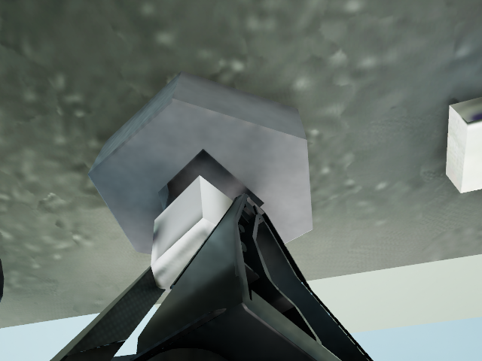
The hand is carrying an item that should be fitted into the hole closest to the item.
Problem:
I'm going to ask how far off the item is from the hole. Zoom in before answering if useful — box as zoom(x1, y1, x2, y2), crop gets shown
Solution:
zoom(120, 90, 330, 300)
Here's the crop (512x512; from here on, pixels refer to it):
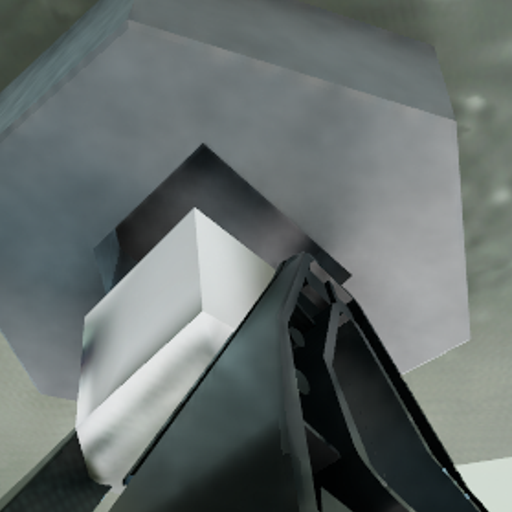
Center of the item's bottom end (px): [209, 336]
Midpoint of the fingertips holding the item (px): [229, 348]
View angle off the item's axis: 47°
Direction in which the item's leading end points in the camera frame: [-0.15, -0.62, 0.77]

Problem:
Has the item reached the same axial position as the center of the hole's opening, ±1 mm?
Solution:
No
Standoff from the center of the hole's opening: 12.6 mm
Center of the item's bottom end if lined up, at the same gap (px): [211, 336]
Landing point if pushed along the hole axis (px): [214, 279]

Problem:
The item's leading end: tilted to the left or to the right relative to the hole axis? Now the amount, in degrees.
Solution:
8° left

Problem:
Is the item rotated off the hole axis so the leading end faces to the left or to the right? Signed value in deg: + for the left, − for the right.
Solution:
+8

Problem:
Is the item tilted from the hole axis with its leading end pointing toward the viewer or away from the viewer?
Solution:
Away

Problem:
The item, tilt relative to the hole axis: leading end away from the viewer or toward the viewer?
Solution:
Away
